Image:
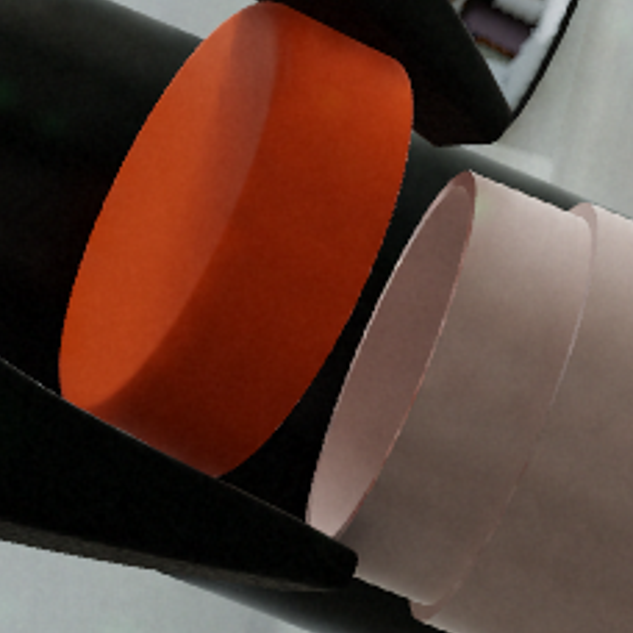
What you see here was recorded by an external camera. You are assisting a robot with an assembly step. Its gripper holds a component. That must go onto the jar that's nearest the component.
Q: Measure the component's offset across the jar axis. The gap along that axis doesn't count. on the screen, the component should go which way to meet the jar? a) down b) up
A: a

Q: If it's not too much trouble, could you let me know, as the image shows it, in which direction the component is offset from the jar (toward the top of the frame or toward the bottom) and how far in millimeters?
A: Toward the top of the frame, 6 mm

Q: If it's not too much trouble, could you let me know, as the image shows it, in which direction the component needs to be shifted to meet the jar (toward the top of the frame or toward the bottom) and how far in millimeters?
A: Toward the bottom of the frame, 6 mm

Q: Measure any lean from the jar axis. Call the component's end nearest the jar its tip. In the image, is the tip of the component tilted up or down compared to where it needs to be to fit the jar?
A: down

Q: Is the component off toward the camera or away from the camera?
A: toward the camera

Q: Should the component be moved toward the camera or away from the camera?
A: away from the camera

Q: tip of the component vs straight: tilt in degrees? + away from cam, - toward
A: +8°

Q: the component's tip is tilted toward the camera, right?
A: no
